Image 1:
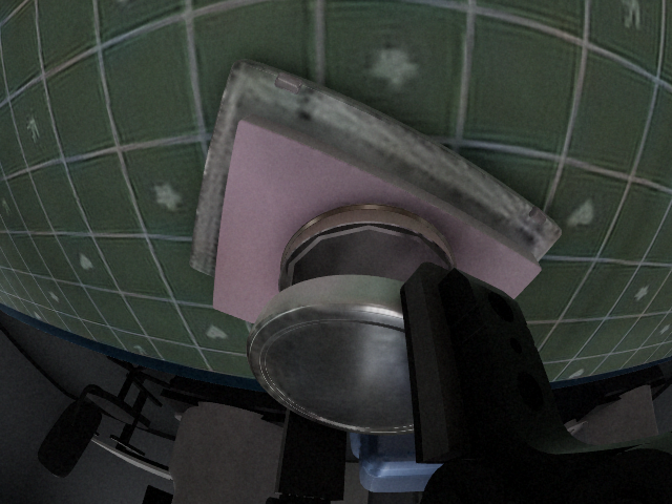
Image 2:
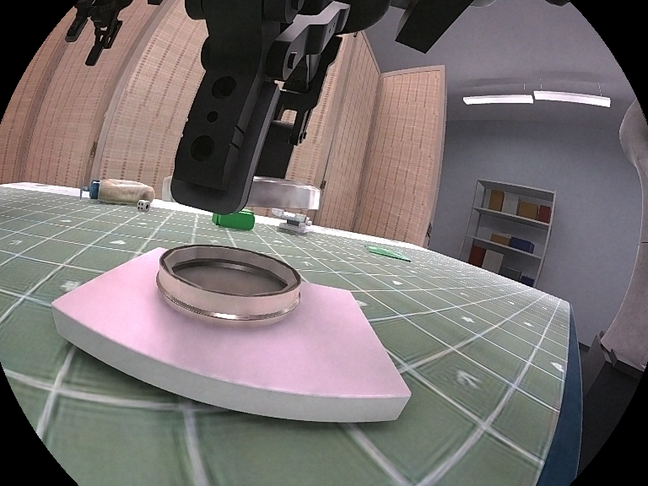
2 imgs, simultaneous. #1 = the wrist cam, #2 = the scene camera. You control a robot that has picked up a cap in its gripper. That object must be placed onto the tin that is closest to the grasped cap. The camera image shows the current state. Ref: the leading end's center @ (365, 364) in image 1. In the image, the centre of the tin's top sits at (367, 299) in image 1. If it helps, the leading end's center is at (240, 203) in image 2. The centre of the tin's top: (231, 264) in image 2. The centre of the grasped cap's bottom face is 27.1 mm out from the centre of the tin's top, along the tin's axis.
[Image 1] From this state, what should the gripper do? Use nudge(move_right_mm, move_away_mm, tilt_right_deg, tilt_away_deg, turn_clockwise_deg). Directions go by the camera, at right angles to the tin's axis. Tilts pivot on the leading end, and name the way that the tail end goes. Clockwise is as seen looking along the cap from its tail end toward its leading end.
nudge(0.3, 0.6, 7, 3, 0)
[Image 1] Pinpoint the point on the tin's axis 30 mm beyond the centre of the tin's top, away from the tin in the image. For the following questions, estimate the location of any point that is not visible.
(365, 374)
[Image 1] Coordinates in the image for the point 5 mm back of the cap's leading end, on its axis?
(362, 378)
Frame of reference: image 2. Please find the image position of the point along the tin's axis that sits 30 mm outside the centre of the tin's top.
(242, 196)
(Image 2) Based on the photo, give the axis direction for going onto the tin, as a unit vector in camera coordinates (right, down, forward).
[-0.23, 0.96, 0.15]
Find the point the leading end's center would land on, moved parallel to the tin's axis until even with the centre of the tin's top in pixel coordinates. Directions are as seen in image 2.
(230, 263)
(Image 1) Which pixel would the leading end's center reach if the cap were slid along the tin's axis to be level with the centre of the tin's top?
(367, 298)
